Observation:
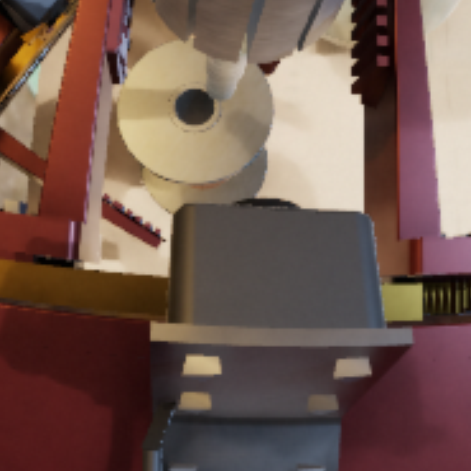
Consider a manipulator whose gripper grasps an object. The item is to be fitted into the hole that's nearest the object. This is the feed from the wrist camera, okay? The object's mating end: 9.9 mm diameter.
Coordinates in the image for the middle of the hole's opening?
[194, 106]

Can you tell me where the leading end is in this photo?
[220, 87]

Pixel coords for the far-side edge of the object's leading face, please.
[218, 73]

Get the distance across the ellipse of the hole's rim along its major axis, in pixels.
39

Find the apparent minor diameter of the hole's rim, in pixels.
36

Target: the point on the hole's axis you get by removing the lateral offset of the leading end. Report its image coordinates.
[192, 90]

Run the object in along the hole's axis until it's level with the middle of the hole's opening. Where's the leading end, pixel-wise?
[221, 104]

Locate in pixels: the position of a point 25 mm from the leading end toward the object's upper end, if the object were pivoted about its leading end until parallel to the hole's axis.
[217, 54]

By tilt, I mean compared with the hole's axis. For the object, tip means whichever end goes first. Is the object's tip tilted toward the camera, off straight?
No.

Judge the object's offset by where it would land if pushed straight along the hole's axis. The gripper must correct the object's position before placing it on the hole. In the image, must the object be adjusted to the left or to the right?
To the left

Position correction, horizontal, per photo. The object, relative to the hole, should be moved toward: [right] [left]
Left

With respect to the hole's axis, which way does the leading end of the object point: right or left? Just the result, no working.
Left

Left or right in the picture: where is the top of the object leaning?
Right
